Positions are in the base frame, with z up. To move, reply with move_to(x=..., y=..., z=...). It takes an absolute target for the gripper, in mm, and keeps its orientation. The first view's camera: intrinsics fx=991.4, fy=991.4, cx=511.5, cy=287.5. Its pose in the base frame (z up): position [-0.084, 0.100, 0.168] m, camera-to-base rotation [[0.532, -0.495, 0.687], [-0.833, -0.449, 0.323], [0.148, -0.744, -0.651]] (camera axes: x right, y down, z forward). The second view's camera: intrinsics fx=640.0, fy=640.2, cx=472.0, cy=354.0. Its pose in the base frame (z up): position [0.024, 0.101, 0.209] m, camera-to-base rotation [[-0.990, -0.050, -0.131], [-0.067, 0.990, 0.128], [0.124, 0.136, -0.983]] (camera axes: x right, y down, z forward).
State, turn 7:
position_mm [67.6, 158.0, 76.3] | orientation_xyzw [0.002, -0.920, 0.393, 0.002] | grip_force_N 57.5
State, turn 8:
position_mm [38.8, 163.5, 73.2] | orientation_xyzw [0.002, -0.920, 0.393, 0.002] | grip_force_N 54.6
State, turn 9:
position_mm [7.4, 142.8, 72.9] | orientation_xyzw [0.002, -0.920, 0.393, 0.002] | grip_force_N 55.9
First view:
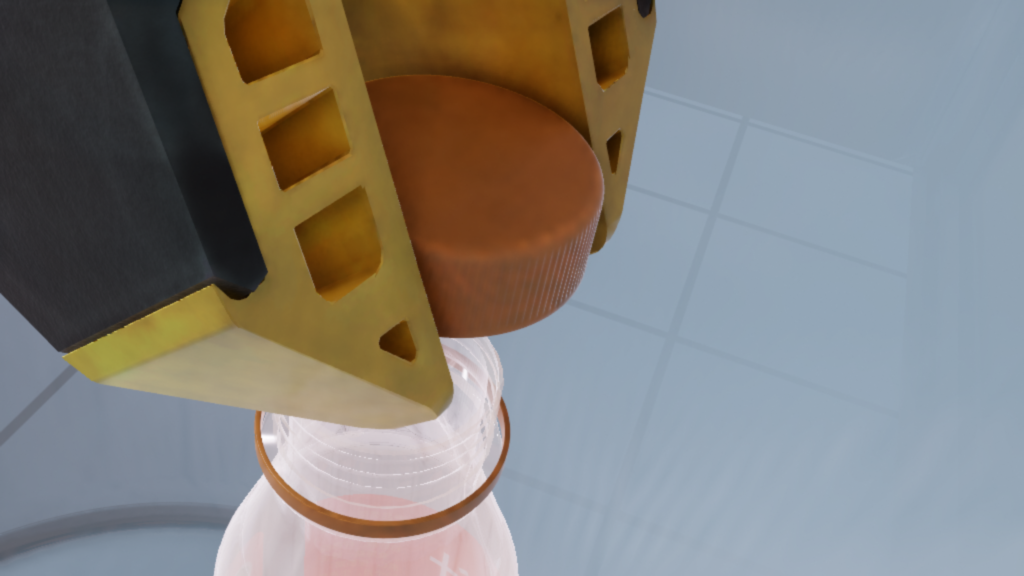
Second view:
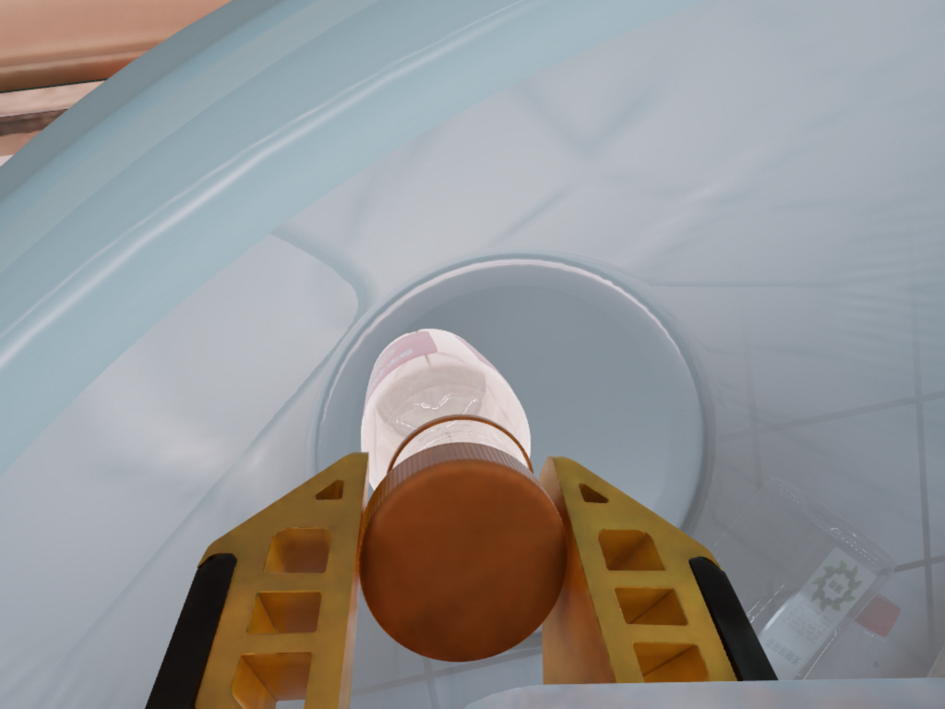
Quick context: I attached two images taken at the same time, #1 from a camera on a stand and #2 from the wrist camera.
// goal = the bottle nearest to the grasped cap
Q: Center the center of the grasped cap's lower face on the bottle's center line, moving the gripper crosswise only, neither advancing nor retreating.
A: move_to(x=2.8, y=145.9, z=72.9)
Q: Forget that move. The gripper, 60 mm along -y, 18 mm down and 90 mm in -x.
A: move_to(x=-82.6, y=82.8, z=54.9)
